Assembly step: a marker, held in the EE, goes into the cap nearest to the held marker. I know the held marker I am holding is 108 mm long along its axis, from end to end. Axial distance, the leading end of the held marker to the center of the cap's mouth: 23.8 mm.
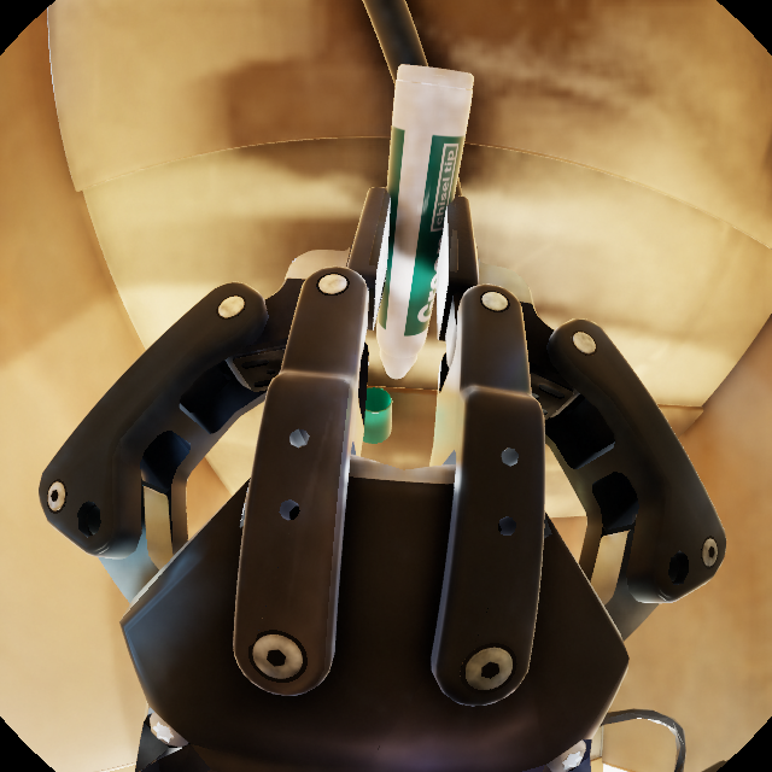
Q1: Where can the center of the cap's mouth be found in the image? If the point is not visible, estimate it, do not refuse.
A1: (374, 399)
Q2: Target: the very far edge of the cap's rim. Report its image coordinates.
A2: (376, 387)
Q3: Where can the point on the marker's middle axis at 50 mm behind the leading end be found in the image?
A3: (410, 265)
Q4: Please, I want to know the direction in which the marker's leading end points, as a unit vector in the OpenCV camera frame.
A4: [-0.07, 0.61, 0.79]
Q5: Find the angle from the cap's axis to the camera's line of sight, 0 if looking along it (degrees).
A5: 41°
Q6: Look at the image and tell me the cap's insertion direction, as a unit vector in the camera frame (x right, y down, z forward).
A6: [-0.08, 0.69, 0.72]
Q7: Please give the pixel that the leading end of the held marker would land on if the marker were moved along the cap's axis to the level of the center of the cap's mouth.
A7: (391, 409)
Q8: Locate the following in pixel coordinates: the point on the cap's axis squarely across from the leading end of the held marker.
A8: (377, 361)
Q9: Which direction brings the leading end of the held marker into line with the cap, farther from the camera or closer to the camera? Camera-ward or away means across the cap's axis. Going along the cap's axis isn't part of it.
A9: farther
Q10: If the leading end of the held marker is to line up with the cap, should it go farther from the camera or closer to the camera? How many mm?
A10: farther, 4.9 mm
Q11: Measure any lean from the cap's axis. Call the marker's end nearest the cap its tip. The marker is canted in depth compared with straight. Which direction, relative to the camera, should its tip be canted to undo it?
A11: Toward the camera
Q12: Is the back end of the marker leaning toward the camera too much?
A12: Yes
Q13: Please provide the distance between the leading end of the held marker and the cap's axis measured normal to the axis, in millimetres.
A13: 9.2 mm
